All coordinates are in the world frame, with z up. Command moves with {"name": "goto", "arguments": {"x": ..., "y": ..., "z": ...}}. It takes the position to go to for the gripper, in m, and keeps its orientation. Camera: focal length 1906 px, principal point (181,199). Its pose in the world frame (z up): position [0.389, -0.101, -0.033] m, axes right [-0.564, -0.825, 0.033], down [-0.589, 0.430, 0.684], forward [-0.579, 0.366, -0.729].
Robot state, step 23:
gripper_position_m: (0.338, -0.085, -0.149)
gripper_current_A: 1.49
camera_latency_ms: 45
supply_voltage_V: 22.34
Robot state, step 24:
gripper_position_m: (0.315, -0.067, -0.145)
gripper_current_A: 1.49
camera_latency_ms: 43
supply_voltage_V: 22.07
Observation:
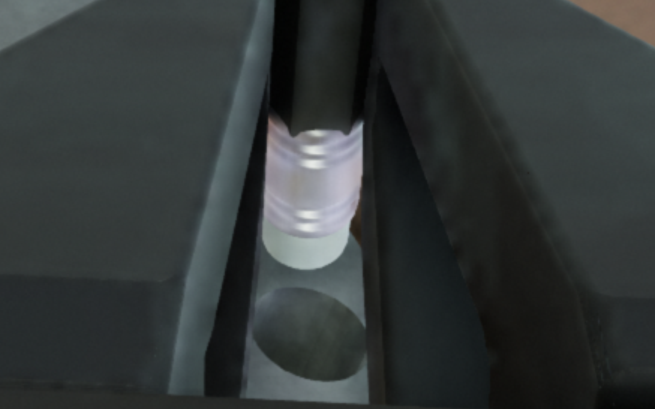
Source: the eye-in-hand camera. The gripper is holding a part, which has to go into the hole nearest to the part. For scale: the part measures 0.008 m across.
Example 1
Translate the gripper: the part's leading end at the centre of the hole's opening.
{"name": "goto", "arguments": {"x": 0.307, "y": -0.062, "z": -0.143}}
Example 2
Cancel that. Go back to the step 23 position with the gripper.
{"name": "goto", "arguments": {"x": 0.338, "y": -0.085, "z": -0.149}}
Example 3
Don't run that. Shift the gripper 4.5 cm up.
{"name": "goto", "arguments": {"x": 0.315, "y": -0.067, "z": -0.100}}
